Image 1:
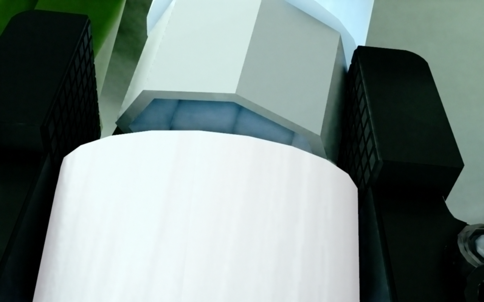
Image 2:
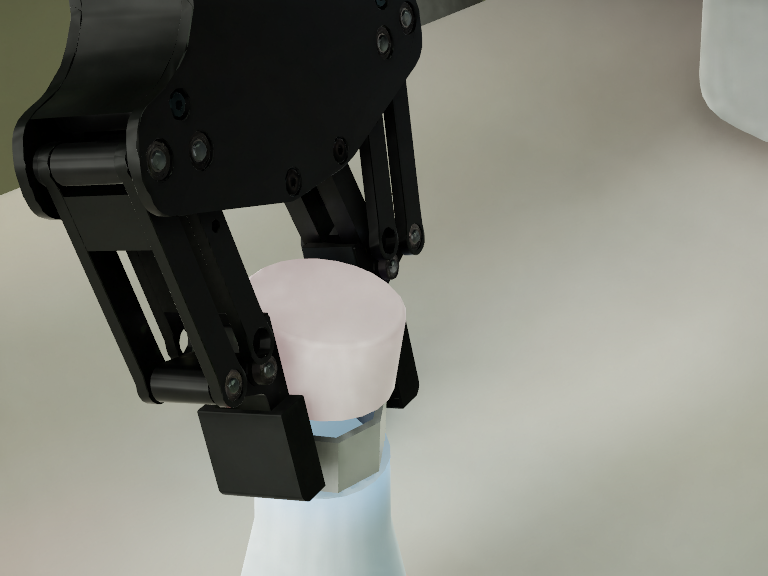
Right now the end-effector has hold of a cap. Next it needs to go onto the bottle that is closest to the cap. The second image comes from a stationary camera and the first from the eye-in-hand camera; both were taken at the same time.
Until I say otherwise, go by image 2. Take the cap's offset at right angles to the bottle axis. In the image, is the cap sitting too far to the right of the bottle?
No
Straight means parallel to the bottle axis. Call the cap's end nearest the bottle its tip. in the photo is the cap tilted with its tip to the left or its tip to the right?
left
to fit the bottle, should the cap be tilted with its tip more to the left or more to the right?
right
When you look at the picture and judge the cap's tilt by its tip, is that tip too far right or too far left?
The tip is too far left.
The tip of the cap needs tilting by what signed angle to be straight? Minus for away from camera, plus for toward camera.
-7°
